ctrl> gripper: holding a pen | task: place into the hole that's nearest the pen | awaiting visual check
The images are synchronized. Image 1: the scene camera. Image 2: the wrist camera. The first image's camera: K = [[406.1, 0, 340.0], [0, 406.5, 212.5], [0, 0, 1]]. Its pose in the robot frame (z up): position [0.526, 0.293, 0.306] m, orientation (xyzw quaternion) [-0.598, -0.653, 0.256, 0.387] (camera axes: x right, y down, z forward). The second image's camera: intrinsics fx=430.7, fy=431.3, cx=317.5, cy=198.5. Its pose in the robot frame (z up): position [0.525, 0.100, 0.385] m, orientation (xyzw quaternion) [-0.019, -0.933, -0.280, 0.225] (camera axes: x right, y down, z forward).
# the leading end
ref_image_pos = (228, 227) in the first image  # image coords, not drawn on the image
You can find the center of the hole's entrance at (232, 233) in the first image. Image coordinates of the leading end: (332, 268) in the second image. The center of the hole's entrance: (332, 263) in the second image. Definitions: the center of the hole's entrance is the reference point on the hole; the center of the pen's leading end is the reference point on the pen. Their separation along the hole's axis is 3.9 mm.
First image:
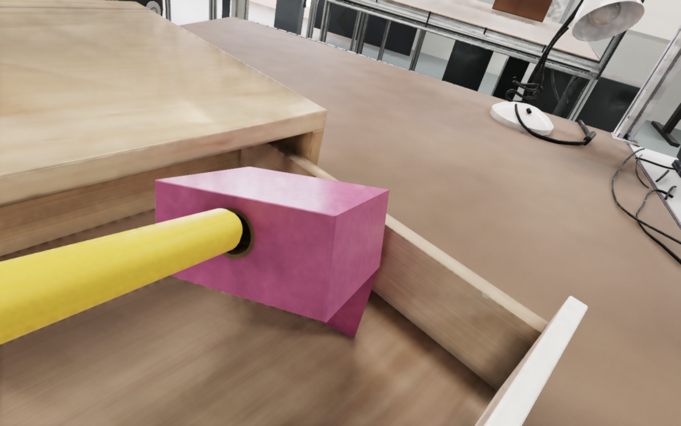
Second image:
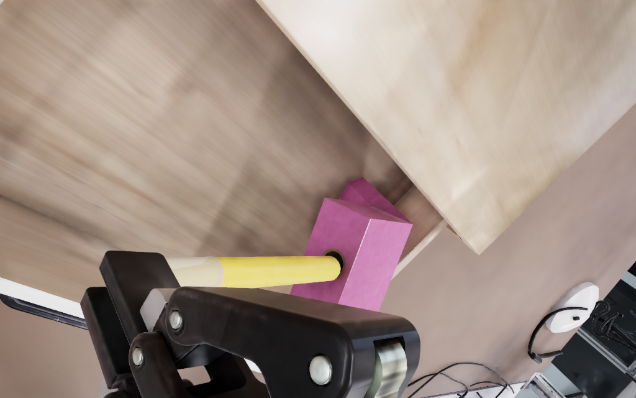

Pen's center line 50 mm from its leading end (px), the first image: (90, 272)
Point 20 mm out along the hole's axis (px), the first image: (191, 248)
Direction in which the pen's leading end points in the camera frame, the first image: [0.37, -0.17, 0.91]
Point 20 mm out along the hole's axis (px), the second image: (313, 264)
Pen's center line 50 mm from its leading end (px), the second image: (279, 271)
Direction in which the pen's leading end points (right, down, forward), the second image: [0.58, 0.09, 0.81]
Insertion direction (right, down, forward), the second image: [0.59, 0.10, 0.80]
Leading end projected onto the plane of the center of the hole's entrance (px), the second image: (336, 268)
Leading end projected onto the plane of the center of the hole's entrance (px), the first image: (235, 225)

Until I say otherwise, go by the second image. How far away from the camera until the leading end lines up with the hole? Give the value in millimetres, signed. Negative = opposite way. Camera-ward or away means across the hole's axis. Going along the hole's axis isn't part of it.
2.4

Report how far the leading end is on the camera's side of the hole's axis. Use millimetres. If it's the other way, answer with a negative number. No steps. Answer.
2.4

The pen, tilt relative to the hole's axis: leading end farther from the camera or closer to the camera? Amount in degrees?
Farther, 1 deg

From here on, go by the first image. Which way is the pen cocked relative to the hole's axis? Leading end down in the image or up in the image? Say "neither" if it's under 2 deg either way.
neither
